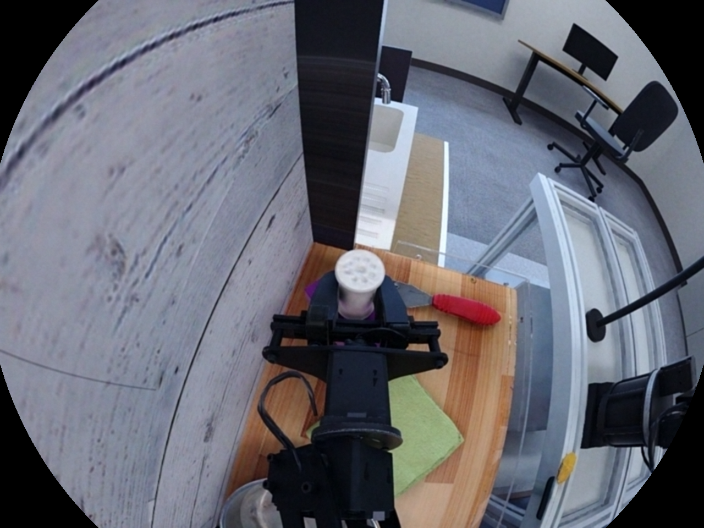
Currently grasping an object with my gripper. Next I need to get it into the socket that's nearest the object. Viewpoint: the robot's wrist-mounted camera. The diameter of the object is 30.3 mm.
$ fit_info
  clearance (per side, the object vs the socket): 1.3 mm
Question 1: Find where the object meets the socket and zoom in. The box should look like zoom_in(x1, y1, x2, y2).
zoom_in(300, 260, 400, 360)
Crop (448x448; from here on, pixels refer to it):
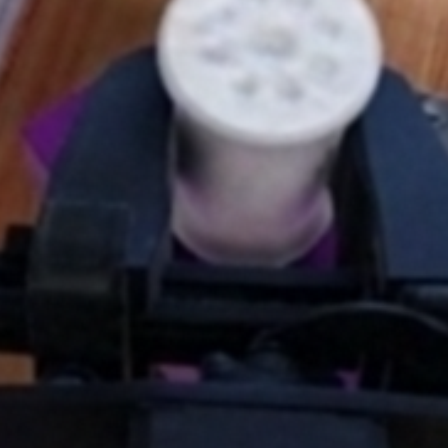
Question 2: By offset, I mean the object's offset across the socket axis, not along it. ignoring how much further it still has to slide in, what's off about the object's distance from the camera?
it's too close
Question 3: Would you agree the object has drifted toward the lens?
Yes
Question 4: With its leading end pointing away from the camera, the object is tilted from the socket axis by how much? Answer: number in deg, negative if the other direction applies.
-4
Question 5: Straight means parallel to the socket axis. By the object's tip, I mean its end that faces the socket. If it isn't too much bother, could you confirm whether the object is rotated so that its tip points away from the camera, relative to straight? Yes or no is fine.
No
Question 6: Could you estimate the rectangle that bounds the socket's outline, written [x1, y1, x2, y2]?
[156, 99, 341, 273]
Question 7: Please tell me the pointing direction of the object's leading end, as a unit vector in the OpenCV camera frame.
[-0.05, 0.53, 0.85]
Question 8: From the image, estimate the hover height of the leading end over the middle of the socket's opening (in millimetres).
3
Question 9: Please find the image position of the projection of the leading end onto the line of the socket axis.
[250, 178]
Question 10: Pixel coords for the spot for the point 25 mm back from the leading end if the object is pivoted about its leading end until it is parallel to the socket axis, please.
[260, 136]
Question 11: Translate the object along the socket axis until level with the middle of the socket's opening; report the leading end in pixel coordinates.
[247, 196]
